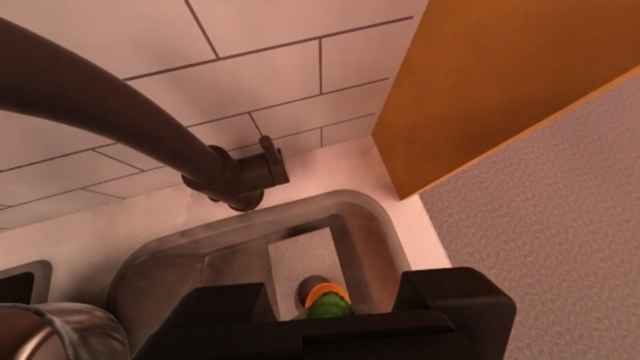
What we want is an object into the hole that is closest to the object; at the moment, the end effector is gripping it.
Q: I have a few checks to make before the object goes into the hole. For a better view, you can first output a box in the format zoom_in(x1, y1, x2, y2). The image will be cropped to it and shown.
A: zoom_in(250, 230, 380, 360)
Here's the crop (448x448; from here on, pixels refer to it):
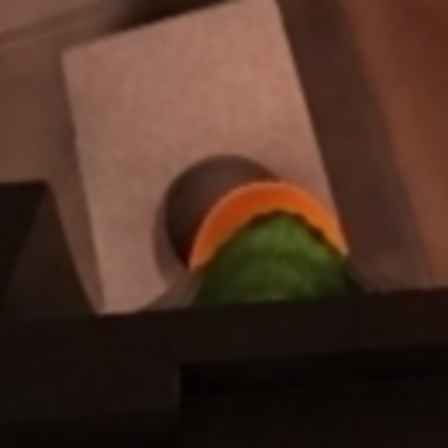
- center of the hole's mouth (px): (225, 236)
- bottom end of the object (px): (268, 265)
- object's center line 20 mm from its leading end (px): (270, 283)
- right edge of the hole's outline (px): (299, 236)
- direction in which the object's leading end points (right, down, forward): [0.02, 0.41, 0.91]
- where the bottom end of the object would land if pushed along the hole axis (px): (268, 255)

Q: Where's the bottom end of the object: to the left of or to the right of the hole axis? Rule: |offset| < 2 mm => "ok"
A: right

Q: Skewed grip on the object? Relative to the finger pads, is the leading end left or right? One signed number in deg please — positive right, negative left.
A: +0.8

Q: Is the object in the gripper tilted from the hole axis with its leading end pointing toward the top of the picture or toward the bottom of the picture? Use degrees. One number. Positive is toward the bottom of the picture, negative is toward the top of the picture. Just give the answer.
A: +5.4

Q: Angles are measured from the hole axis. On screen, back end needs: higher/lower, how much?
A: Lower, 5.4°

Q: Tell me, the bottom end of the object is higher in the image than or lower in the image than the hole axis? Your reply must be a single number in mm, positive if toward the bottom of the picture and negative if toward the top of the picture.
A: +4.2

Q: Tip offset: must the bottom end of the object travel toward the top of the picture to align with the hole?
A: yes
